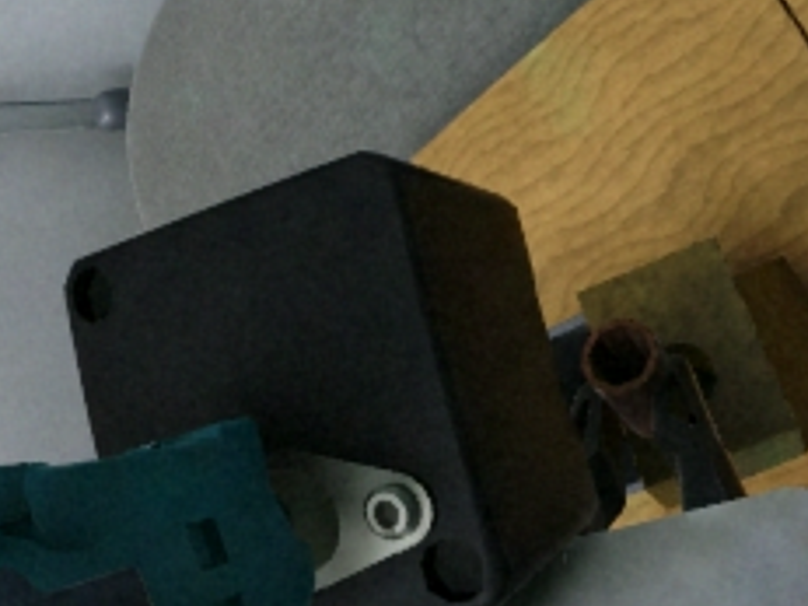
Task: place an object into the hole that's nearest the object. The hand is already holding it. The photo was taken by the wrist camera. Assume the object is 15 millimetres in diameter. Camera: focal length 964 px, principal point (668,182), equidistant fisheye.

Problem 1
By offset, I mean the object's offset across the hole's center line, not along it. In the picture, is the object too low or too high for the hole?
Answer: It's too low in the picture.

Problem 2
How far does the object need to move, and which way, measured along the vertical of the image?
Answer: 7 mm toward the top

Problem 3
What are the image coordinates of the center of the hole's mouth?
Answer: (678,378)

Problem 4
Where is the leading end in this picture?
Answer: (658,406)

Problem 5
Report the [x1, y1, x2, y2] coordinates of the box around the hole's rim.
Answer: [641, 343, 716, 415]

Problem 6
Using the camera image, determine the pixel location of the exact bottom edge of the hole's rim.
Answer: (678,415)

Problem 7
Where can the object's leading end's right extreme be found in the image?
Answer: (693,403)

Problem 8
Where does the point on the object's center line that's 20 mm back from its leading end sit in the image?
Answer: (633,373)

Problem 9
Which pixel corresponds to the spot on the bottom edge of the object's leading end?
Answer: (658,439)

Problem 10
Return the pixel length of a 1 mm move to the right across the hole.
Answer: 4.5

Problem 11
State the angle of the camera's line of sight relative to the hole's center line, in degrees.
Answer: 20.7

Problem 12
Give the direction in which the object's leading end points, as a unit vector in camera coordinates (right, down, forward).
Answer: [0.24, 0.52, 0.82]

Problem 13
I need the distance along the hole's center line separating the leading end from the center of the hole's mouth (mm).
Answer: 2

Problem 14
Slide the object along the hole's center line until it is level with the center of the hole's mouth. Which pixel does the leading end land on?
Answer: (660,409)

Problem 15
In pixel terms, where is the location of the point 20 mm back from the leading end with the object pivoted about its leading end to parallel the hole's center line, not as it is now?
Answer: (638,377)
